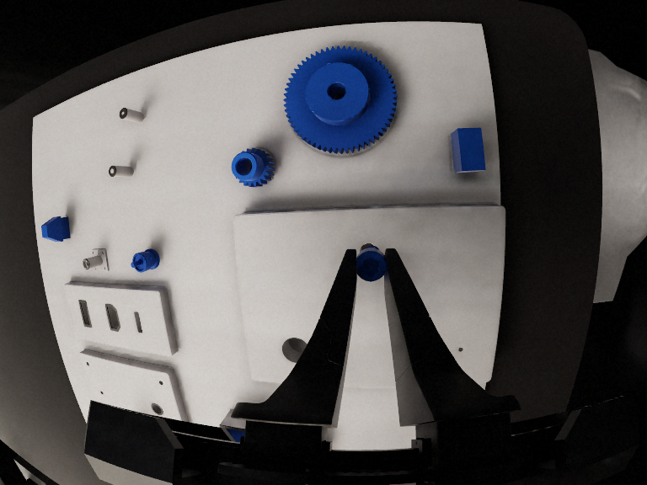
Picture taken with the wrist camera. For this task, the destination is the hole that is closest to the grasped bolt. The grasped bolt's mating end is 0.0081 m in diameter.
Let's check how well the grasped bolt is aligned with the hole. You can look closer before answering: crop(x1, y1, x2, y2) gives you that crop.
crop(340, 200, 440, 300)
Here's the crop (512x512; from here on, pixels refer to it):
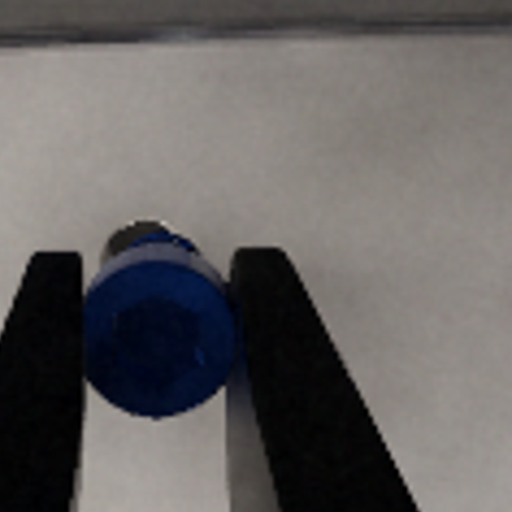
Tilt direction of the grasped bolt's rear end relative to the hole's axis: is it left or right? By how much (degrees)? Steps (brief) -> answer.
Leading end at (162, 273)
20 mm back along its center line: (158, 319)
If it were straight, that would be at (157, 317)
The difference has a component of 0.8 px right
At about 12.11 px/mm, that's 0.8 / 12.11 = 0.1 mm
Its rear end leans asin(0.1 / 20) = 0° that way
=> 0°
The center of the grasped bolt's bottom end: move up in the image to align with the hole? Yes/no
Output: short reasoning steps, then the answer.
Leading end at (162, 273), hole at (145, 264)
Gap along the axis ≈ 13.2 mm
Pushed straight in, it lands at (165, 249)
Its miss has a component of 15.8 px up in the image
Scale that way ≈ 9.7 px/mm
Offset = 15.8 / 9.7 = 1.6 mm
=> no
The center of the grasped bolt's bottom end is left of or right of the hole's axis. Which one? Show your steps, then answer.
Leading end at (162, 273), hole at (145, 264)
Gap along the axis ≈ 13.2 mm
Pushed straight in, it lands at (165, 249)
Its miss has a component of 19.3 px right
Scale that way ≈ 9.82 px/mm
Offset = 19.3 / 9.82 = 2.0 mm
=> right
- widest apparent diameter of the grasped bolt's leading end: 88 px
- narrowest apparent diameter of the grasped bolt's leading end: 85 px
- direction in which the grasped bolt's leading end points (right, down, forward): [0.16, -0.16, 0.97]
